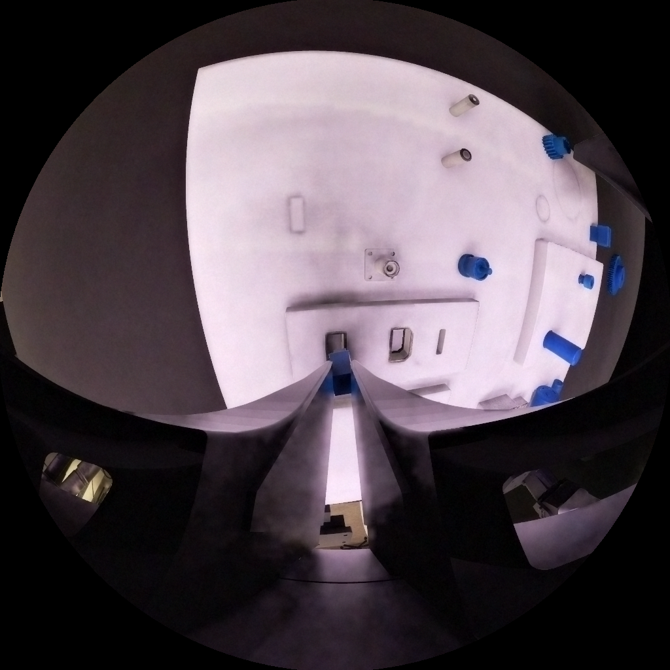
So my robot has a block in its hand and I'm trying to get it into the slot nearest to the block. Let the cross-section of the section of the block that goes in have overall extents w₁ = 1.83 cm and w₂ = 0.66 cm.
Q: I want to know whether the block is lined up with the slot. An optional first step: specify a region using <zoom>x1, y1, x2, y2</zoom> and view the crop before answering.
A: <zoom>290, 310, 390, 410</zoom>
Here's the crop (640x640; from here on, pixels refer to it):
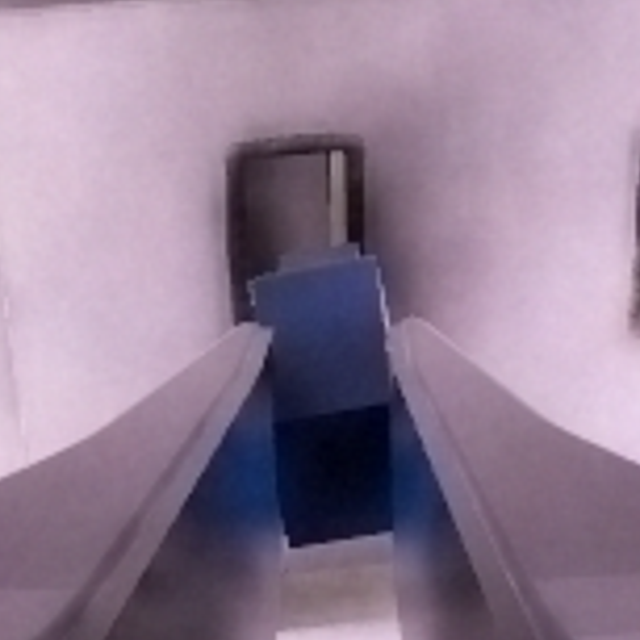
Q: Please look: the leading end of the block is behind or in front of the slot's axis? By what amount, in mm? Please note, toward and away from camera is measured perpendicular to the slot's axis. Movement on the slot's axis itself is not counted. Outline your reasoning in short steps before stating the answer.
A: Leading end at (338, 350), slot at (298, 264)
Gap along the axis ≈ 3.4 mm
Pushed straight in, it lands at (331, 330)
Its miss has a component of 73.4 px away from the viewer
Scale that way ≈ 10.14 px/mm
Offset = 73.4 / 10.14 = 7.2 mm
Answer: 7.2 mm behind
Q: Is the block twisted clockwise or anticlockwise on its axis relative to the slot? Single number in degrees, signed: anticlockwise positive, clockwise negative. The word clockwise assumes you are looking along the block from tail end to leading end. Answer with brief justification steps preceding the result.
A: Across its leading end, its midline runs from (299, 357) to (376, 343)
Matched to the slot, that would run from (299, 352) to (377, 349)
So it's rolled about 9° anticlockwise
Answer: 9
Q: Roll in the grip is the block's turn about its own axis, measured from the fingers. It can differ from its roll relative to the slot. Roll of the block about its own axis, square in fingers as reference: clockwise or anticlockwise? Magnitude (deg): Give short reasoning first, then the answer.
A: Across its leading end, its midline runs from (299, 357) to (376, 343)
Square in the fingers, that would run from (299, 351) to (377, 349)
So it's rolled about 9° anticlockwise
Answer: 9° anticlockwise
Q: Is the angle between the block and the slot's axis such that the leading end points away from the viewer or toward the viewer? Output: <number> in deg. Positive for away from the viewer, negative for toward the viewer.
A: 13
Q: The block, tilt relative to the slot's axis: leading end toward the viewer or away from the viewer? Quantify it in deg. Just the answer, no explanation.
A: 13° away
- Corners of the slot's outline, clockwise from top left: (241, 158), (345, 149), (350, 361), (253, 370)
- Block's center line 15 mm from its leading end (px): (339, 416)
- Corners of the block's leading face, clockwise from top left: (278, 255), (356, 241), (395, 441), (320, 454)
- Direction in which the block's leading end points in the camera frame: [0.03, -0.21, 0.98]
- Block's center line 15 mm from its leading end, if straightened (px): (368, 450)
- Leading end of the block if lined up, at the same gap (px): (303, 283)
